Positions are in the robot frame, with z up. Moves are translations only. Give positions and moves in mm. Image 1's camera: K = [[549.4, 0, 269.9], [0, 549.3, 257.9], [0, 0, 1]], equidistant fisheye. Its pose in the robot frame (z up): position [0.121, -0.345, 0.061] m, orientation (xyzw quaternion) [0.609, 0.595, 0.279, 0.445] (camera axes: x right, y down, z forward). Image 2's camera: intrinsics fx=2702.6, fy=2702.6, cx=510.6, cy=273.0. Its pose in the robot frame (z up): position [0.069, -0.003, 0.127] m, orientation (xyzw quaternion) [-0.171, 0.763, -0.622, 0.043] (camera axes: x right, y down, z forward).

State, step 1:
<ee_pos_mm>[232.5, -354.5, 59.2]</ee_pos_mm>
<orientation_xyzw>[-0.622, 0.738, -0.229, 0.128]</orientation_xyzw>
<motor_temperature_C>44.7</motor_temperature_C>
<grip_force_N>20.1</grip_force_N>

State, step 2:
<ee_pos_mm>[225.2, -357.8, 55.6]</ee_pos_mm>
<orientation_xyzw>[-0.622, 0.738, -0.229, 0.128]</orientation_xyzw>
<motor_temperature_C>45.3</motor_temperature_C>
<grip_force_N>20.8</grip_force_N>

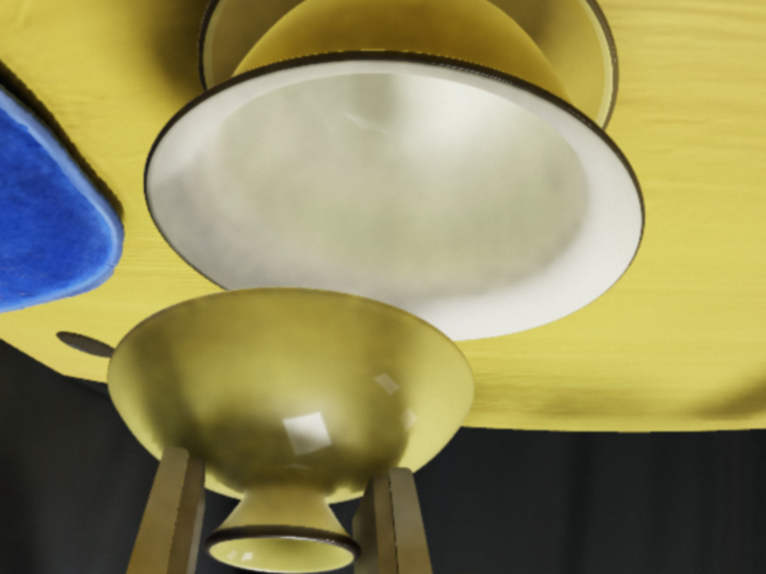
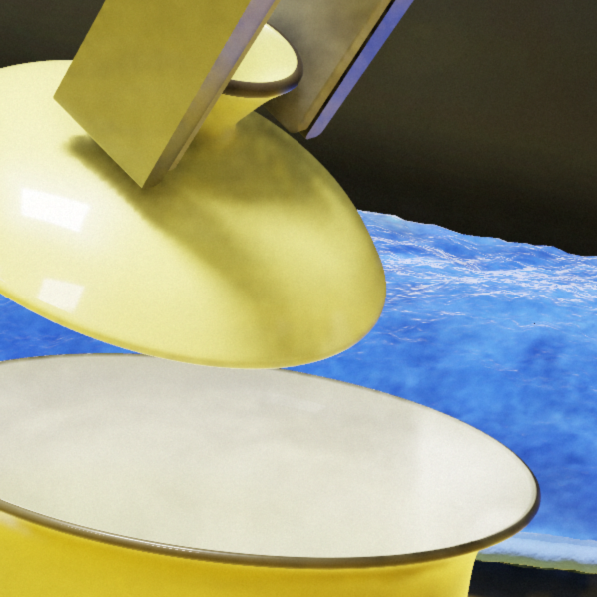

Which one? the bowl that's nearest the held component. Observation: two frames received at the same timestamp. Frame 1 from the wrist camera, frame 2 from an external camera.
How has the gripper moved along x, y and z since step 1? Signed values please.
[-7.3, -3.3, -3.6]
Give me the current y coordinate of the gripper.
-357.8 mm
